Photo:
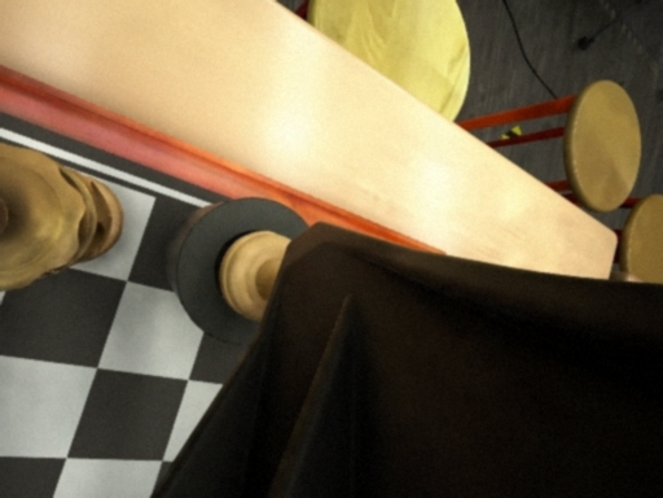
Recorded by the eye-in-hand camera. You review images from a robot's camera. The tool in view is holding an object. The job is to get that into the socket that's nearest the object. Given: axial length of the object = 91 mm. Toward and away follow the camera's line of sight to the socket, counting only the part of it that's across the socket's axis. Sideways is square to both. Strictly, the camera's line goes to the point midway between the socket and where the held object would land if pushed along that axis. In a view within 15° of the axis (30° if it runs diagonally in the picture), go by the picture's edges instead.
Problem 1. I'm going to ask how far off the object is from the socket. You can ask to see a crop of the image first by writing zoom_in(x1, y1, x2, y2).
zoom_in(160, 170, 350, 360)
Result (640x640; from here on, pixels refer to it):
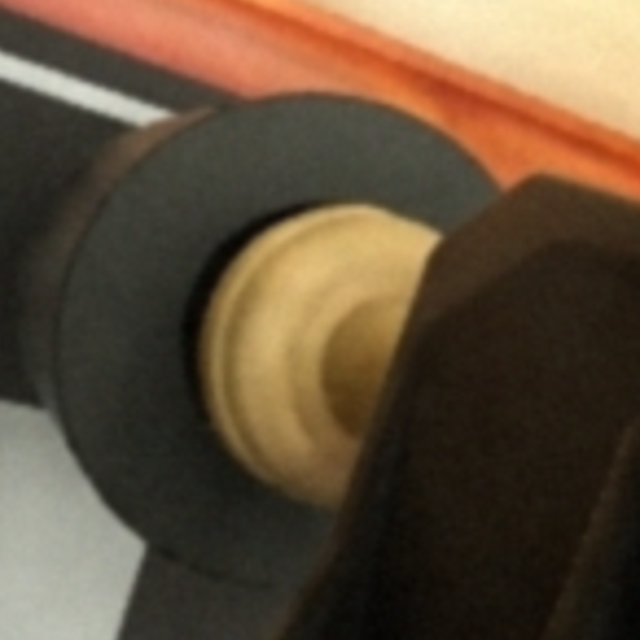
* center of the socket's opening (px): (324,343)
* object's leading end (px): (341,352)
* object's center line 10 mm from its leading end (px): (381,367)
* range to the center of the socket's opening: 14.3 cm
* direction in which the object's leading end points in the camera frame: [-0.54, -0.08, 0.84]
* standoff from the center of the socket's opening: 11.4 mm
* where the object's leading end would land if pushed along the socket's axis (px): (310,340)
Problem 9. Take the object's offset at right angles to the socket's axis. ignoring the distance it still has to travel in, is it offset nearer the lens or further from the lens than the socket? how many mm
nearer the lens, 1.6 mm
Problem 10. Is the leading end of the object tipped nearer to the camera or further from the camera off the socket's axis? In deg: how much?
nearer, 5°
